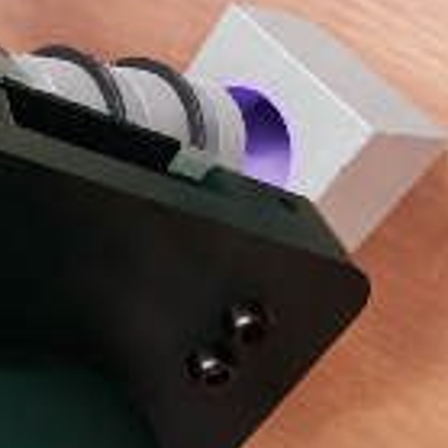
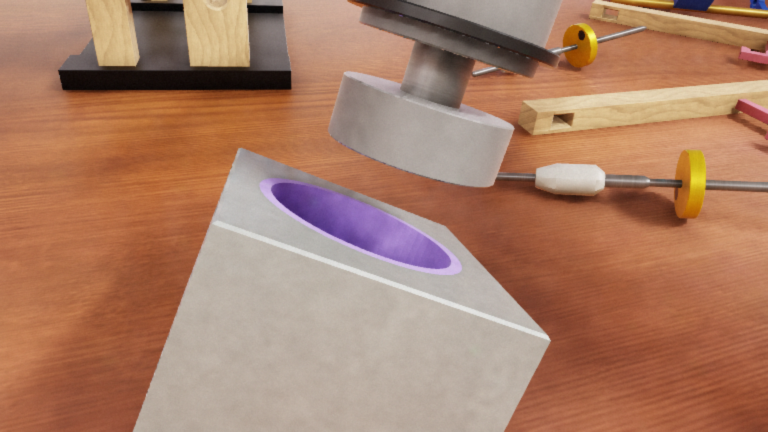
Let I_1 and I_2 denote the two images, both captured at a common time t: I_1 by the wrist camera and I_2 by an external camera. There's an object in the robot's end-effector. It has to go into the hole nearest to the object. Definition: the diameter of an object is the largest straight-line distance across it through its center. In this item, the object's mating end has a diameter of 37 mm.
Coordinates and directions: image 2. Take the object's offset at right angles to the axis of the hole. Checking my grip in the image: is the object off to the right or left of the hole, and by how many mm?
Right, 3.8 mm
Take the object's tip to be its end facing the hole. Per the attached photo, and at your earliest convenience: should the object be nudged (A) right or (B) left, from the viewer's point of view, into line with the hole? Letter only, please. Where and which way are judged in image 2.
B
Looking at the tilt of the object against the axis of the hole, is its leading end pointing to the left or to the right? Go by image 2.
Right
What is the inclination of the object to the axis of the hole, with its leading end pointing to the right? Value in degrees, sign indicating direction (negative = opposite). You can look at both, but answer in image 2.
5
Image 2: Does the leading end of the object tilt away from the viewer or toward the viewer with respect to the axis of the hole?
Away
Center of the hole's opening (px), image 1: (230, 156)
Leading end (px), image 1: (189, 140)
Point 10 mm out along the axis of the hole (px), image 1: (209, 154)
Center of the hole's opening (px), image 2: (362, 223)
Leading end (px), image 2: (410, 155)
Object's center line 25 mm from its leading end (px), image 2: (449, 39)
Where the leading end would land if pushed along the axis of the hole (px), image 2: (377, 231)
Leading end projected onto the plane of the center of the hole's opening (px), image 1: (229, 142)
